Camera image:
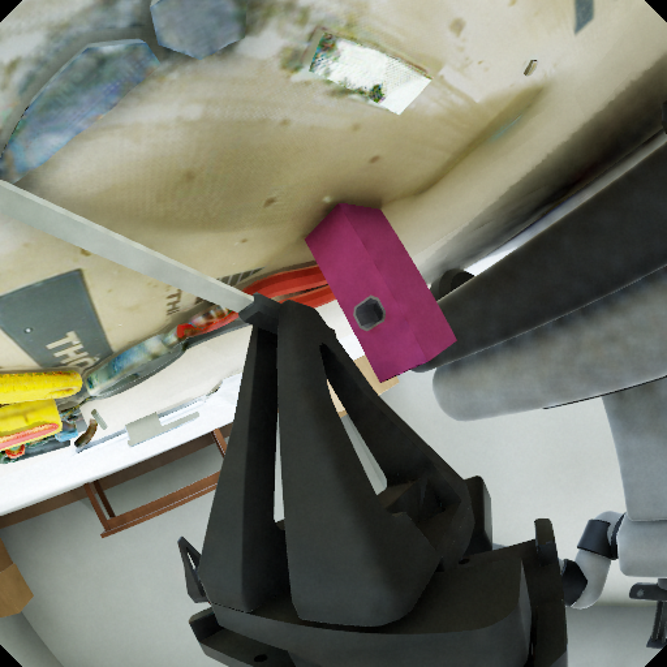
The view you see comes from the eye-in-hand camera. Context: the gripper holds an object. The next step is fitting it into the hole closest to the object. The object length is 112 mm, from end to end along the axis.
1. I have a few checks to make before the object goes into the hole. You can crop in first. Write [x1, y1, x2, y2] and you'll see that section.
[260, 270, 400, 410]
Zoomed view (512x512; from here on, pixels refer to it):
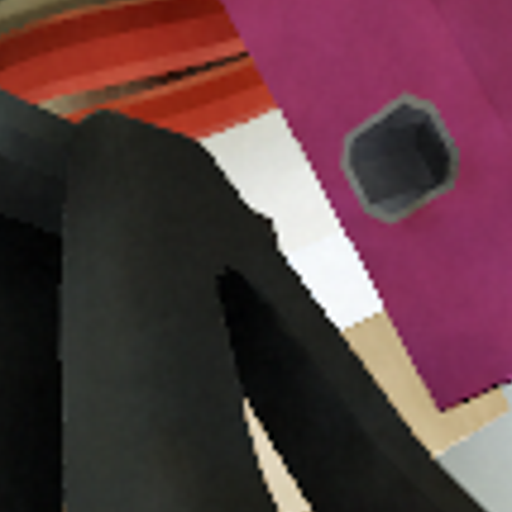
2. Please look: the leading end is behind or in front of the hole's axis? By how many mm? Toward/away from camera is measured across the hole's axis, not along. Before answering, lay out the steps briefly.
Leading end at (247, 257), hole at (398, 159)
Gap along the axis ≈ 22.4 mm
Pushed straight in, it lands at (382, 210)
Its miss has a component of 31.3 px away from the viewer
Scale that way ≈ 7.29 px/mm
Offset = 31.3 / 7.29 = 4.3 mm
Final answer: 4.3 mm behind
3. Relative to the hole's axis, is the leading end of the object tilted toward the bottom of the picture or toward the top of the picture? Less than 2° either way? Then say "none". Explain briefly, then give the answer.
Leading end at (247, 257)
20 mm back along its center line: (108, 198)
If it were straight, that would be at (90, 312)
The difference has a component of 102.5 px toward the top of the picture
At about 11.84 px/mm, that's 102.5 / 11.84 = 8.7 mm
Its rear end leans asin(8.7 / 20) = 26° that way, so its leading end points toward the bottom of the picture
Final answer: Down
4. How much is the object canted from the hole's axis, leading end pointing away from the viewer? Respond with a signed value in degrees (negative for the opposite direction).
13
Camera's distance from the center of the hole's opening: 12.5 cm
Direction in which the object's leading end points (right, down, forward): [0.57, 0.26, 0.78]
